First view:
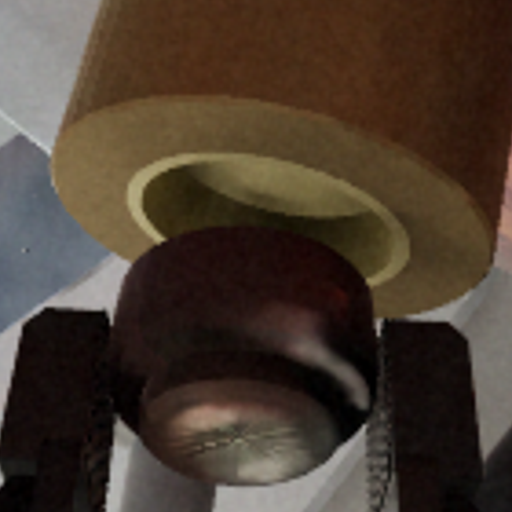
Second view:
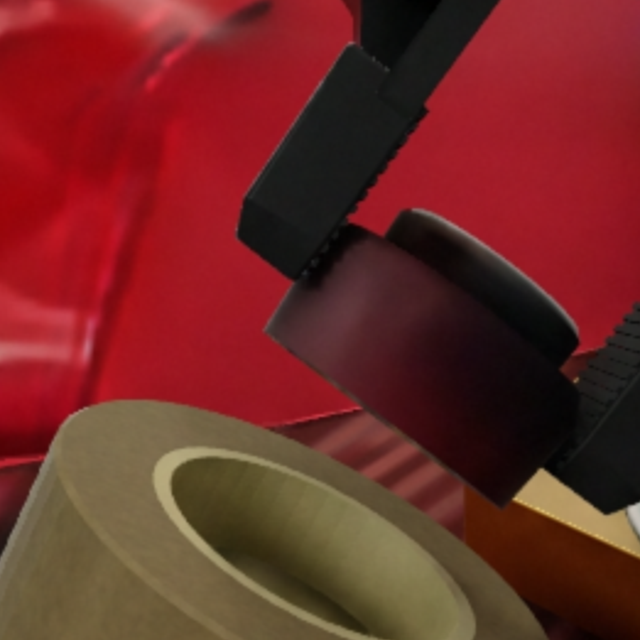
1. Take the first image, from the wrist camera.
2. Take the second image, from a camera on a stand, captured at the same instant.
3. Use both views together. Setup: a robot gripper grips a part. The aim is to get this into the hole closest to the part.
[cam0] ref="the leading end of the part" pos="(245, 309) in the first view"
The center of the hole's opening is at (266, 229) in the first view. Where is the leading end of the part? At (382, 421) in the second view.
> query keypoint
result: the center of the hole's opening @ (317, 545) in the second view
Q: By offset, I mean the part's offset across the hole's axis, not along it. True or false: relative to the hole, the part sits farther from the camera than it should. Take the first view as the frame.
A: False
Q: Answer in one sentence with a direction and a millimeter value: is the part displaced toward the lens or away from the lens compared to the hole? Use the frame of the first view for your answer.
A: It is displaced 4.7 mm toward the lens.
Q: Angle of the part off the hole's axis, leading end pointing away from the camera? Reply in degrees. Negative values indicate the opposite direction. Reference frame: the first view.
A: +16
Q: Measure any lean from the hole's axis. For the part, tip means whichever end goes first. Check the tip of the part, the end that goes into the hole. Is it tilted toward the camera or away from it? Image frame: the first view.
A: Away from it
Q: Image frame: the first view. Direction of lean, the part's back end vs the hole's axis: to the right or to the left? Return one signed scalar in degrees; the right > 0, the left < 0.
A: +8
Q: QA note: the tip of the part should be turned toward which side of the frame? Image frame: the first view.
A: Right
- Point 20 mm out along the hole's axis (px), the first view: (229, 383)
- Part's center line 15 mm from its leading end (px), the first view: (239, 423)
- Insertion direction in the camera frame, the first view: [0.22, -0.91, 0.35]
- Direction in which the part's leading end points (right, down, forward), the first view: [0.06, -0.81, 0.59]
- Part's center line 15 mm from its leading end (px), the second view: (479, 291)
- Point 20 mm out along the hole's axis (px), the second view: (417, 364)
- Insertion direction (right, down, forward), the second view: [-0.43, 0.80, 0.42]
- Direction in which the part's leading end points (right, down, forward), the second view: [-0.59, 0.79, 0.15]
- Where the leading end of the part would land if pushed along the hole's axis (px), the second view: (322, 528)
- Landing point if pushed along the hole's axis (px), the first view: (268, 212)
